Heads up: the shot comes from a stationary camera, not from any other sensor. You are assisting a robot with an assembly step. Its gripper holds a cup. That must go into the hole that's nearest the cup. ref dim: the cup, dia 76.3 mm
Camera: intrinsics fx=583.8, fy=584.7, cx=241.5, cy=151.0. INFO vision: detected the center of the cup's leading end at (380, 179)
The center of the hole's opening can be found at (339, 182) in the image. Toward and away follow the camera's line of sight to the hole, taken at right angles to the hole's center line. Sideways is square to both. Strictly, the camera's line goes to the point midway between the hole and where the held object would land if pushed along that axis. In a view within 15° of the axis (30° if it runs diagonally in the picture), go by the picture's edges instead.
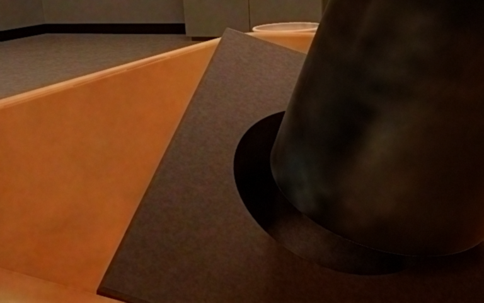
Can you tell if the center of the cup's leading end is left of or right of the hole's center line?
Right
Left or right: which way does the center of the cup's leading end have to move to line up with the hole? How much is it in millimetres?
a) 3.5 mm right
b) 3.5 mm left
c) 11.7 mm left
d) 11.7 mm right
c
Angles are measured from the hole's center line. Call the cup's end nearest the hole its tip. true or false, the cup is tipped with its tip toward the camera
true
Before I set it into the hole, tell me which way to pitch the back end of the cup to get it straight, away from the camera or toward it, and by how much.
Toward the camera by 9°
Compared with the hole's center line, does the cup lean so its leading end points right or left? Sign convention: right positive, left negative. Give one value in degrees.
9
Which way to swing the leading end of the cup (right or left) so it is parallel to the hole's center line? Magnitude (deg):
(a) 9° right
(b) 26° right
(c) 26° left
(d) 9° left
d
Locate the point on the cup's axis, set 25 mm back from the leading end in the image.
(401, 115)
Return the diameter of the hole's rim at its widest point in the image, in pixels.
222
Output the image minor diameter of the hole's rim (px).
149
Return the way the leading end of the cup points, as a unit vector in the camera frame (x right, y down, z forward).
[-0.14, 0.82, 0.55]
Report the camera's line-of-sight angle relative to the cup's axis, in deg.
57
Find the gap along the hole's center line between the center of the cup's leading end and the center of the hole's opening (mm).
10.4
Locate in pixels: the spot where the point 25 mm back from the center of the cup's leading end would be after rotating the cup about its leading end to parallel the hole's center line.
(410, 126)
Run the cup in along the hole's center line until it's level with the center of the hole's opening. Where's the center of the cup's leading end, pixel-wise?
(369, 198)
